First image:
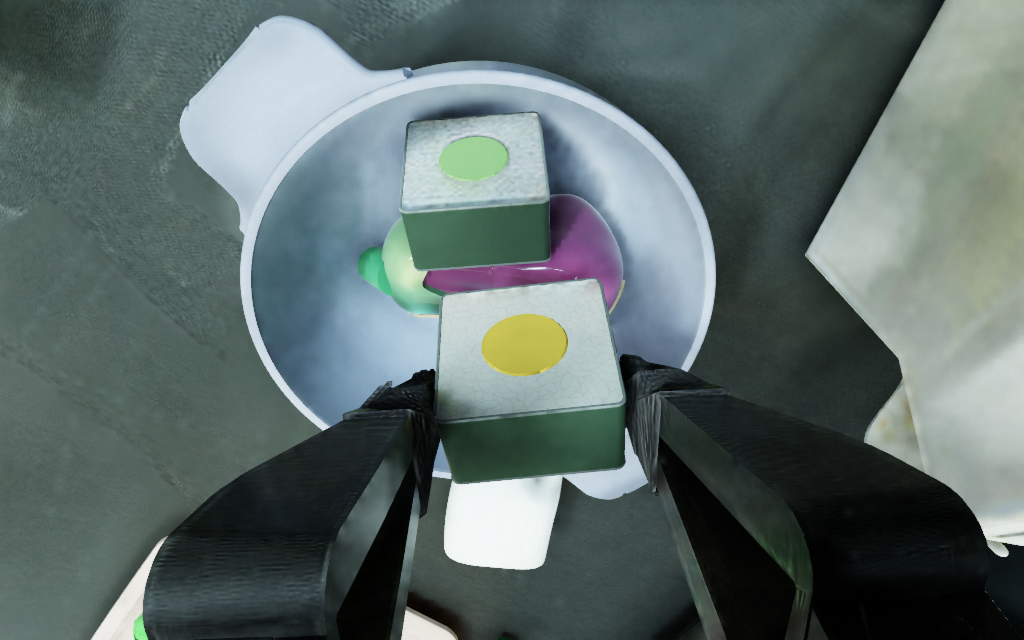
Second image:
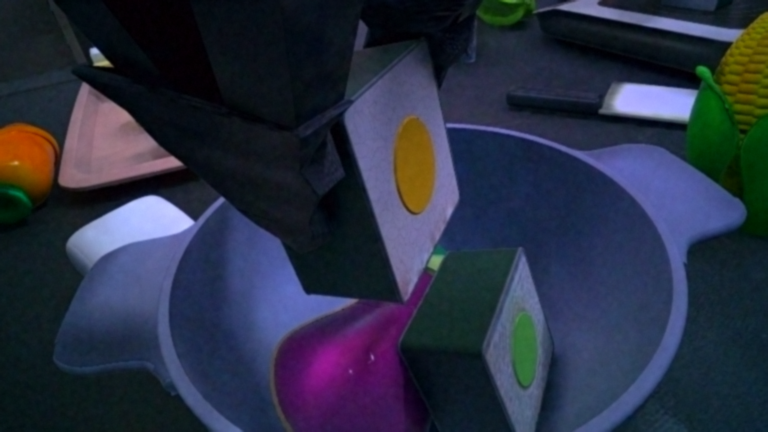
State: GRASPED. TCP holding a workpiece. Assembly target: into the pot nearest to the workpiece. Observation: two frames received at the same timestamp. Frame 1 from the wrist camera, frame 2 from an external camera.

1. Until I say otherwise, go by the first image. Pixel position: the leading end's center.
(524, 318)

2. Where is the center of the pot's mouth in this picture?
(482, 313)

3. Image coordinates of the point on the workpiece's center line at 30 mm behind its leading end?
(532, 416)

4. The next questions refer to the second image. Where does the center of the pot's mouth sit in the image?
(407, 234)

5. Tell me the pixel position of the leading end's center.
(390, 244)

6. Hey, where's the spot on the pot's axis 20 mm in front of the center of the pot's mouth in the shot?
(401, 162)

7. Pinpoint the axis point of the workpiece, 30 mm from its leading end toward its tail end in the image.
(350, 116)

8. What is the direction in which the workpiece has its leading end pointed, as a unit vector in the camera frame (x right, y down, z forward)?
[0.26, 0.83, 0.50]

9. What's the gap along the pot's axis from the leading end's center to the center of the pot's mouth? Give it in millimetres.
5 mm

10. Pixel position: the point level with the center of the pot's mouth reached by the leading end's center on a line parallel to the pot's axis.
(393, 262)

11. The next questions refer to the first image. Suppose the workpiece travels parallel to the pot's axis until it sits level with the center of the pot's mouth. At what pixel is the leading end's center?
(523, 307)

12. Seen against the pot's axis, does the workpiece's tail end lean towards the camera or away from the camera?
Away

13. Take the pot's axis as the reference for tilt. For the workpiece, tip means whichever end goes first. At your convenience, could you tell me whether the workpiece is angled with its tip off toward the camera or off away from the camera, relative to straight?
Toward

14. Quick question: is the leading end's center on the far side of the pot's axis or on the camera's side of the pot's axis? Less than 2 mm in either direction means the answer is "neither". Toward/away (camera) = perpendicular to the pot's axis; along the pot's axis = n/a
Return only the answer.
neither

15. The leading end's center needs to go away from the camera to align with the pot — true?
Yes

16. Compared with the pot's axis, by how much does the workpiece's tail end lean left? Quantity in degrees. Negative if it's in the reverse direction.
0

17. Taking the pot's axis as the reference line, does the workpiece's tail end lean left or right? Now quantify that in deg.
0°

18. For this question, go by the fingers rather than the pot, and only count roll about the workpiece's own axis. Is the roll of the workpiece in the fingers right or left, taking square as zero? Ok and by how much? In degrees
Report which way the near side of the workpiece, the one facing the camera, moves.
Left, 5°

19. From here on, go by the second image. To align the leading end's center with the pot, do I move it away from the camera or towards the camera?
Away

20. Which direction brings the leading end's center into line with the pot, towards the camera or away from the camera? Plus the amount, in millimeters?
Away, 9 mm

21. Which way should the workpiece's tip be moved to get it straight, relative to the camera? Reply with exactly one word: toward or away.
away

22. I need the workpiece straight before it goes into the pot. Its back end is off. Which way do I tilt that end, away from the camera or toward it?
Toward the camera.
